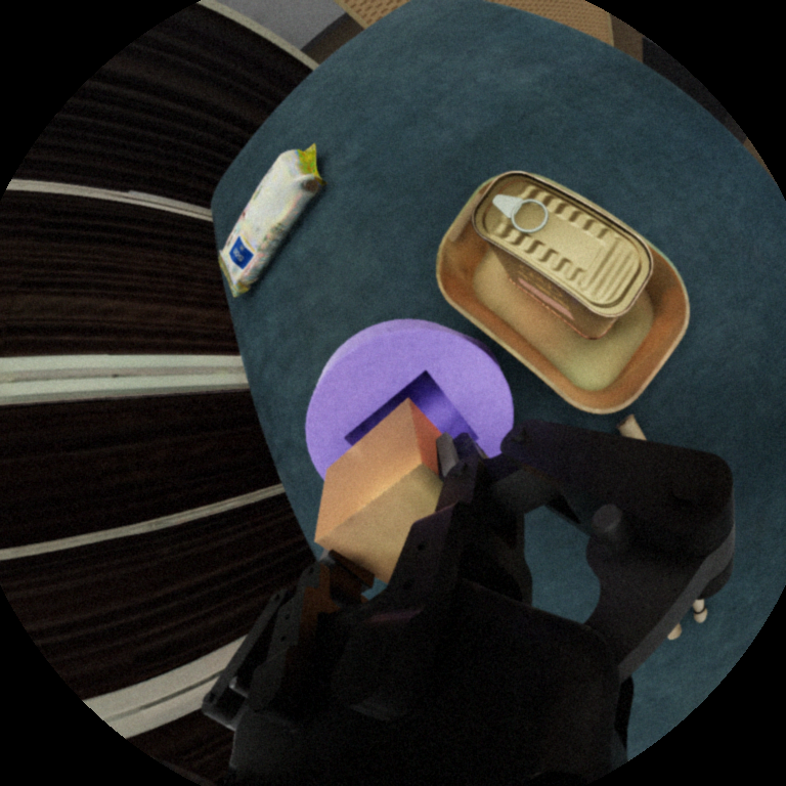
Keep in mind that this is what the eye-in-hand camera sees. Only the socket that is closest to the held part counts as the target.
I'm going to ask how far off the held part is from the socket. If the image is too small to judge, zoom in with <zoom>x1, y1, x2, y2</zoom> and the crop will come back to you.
<zoom>260, 320, 540, 600</zoom>
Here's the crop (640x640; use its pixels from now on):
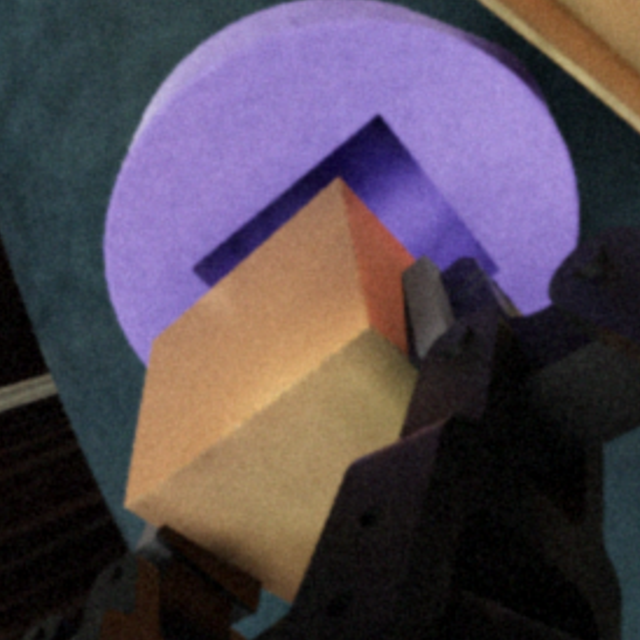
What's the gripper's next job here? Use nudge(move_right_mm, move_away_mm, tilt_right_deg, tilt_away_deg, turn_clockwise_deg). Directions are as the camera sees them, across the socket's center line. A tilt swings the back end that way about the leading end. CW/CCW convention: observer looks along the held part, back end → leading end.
nudge(10.5, -0.5, 0, 2, 2)
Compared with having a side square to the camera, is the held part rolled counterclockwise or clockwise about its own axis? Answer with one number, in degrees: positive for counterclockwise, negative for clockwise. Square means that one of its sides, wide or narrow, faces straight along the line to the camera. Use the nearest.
33.0
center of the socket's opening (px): (353, 269)
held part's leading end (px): (321, 336)
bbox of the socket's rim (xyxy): [188, 113, 503, 394]
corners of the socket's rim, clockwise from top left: (188, 268), (378, 113), (503, 267), (330, 394)
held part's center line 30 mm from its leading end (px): (339, 429)
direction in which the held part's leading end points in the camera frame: [-0.08, -0.34, 0.94]
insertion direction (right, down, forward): [-0.09, -0.37, 0.92]
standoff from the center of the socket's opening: 22.8 mm
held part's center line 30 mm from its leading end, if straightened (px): (340, 433)
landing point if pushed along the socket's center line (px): (311, 281)
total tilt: 1.9°
